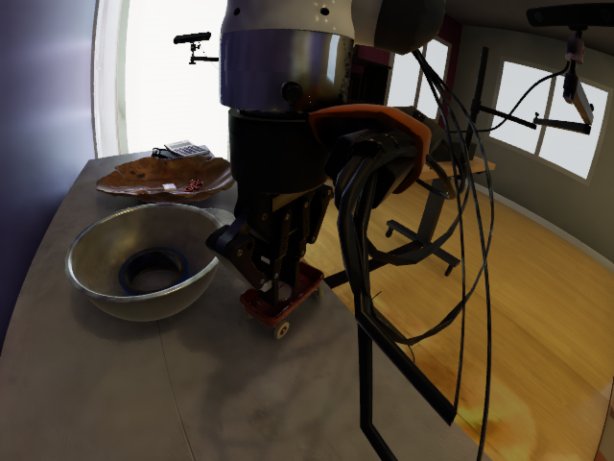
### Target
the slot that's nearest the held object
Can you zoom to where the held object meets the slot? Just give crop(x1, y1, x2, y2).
crop(190, 240, 350, 400)
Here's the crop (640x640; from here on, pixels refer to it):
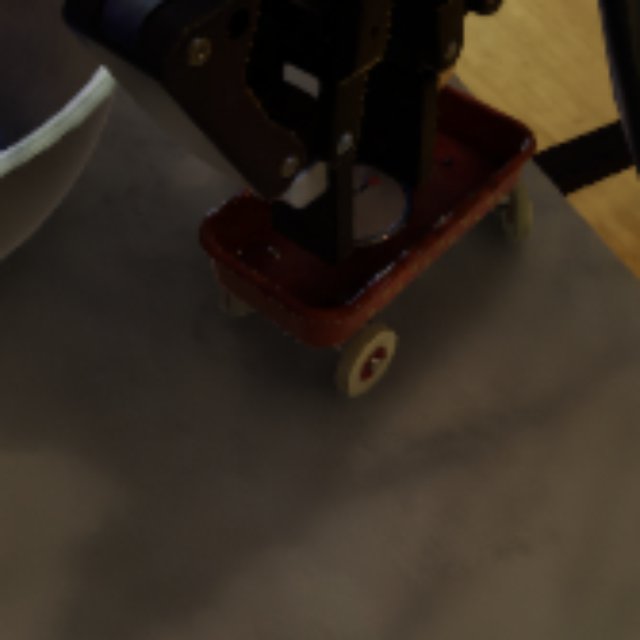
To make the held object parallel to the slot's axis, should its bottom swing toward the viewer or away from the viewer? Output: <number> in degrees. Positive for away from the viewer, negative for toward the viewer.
-4
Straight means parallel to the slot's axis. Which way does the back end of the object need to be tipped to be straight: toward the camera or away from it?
The back end needs to be tipped away from the camera.
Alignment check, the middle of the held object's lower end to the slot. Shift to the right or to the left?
right
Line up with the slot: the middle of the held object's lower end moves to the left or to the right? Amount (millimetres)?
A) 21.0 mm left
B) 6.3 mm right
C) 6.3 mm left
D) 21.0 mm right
B
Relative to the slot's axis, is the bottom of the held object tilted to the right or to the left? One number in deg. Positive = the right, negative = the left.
4
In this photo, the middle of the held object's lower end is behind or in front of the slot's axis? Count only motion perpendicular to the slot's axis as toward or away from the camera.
in front
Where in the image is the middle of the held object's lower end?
[352, 204]
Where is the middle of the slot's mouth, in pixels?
[378, 181]
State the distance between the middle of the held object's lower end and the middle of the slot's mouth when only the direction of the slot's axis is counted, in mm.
6.4
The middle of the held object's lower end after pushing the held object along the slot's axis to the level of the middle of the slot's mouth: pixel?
[351, 222]
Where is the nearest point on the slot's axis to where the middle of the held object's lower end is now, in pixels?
[380, 163]
